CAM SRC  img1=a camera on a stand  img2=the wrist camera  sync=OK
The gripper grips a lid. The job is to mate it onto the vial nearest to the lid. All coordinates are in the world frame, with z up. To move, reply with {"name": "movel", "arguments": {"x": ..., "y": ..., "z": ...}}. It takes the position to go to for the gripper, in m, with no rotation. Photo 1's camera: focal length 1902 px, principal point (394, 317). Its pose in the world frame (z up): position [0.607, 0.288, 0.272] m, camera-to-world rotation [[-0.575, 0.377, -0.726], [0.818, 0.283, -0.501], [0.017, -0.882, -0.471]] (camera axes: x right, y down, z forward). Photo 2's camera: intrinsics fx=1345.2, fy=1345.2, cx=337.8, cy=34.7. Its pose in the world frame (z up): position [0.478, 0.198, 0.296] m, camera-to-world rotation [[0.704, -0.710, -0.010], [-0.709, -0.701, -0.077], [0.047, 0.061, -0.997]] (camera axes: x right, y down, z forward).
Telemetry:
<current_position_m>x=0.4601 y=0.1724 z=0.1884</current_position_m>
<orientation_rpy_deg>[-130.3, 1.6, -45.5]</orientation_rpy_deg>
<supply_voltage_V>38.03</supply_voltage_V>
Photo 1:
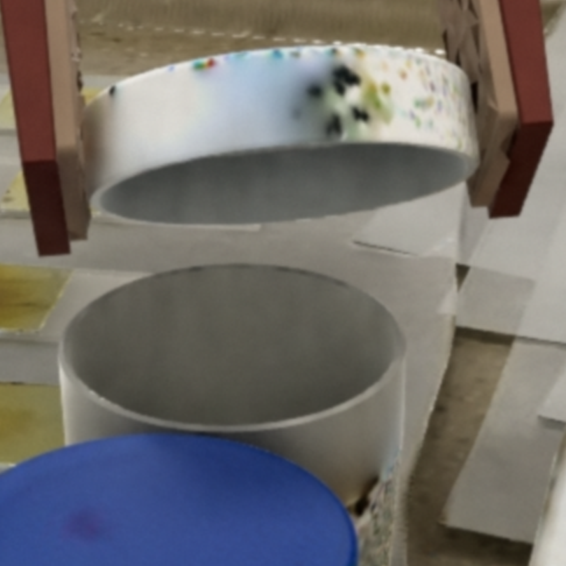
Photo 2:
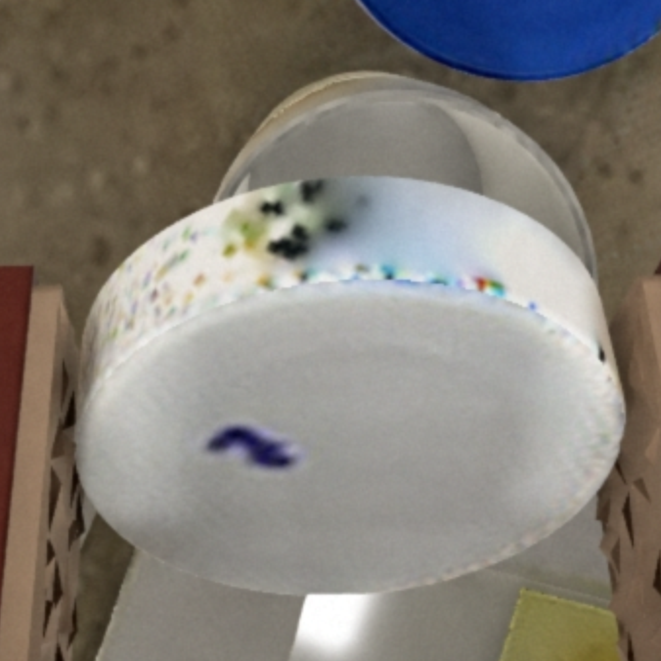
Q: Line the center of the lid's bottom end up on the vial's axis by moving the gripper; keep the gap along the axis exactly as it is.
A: {"name": "movel", "arguments": {"x": 0.4649, "y": 0.1686, "z": 0.1884}}

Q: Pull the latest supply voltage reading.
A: 38.03 V
